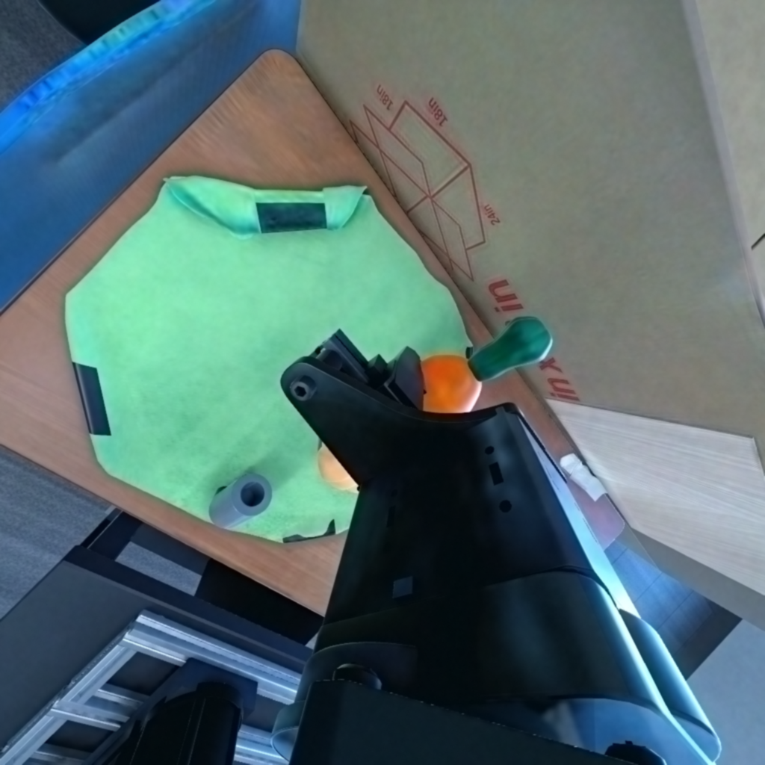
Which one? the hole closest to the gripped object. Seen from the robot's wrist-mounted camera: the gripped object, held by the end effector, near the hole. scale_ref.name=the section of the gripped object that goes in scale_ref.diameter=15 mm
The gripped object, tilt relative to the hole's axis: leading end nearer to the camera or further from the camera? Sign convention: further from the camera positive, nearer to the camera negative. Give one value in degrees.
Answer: -1
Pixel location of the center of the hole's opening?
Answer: (252, 493)
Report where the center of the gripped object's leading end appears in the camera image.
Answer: (330, 449)
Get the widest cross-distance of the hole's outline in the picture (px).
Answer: 25
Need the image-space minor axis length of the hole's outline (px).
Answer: 23
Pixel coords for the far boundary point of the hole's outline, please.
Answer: (263, 487)
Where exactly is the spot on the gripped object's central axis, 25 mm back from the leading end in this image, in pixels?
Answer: (359, 432)
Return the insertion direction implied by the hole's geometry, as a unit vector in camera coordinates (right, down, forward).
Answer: [-0.70, 0.49, 0.52]
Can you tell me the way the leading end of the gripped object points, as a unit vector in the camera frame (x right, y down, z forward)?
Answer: [-0.71, 0.49, 0.51]
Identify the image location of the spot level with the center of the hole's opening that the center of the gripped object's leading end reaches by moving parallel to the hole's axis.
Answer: (253, 495)
